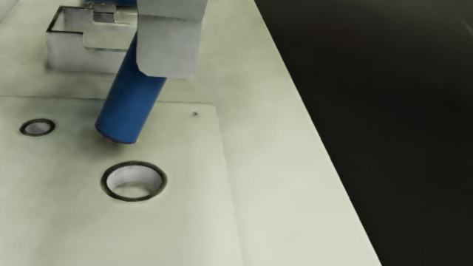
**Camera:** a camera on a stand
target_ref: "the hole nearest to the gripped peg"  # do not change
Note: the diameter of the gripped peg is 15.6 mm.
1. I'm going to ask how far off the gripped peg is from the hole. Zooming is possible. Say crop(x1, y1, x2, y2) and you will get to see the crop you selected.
crop(10, 40, 220, 250)
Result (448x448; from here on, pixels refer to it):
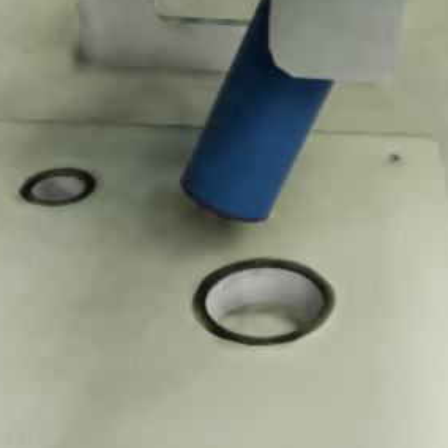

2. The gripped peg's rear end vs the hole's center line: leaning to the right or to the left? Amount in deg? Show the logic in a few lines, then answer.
Bottom at (224, 198)
20 mm back along its center line: (273, 93)
If it were straight, that would be at (221, 89)
The difference has a component of 52.6 px to the right
At about 6.55 px/mm, that's 52.6 / 6.55 = 8.0 mm
Its rear end leans asin(8.0 / 20) = 24° that way, so its bottom points to the left
=> 24° right

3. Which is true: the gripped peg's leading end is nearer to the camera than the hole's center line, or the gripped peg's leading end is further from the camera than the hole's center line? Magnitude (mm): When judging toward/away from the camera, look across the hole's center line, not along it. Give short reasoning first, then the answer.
Bottom at (224, 198), hole at (265, 298)
Gap along the axis ≈ 11.0 mm
Pushed straight in, it lands at (225, 252)
Its miss has a component of 48.0 px further from the camera
Scale that way ≈ 3.67 px/mm
Offset = 48.0 / 3.67 = 13.1 mm
=> 13.1 mm further

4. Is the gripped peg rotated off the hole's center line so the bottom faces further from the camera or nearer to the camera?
nearer

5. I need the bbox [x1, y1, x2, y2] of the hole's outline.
[205, 264, 323, 336]

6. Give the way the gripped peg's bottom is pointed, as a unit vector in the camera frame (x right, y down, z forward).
[-0.47, 0.83, 0.29]

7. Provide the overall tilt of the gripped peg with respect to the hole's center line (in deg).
25
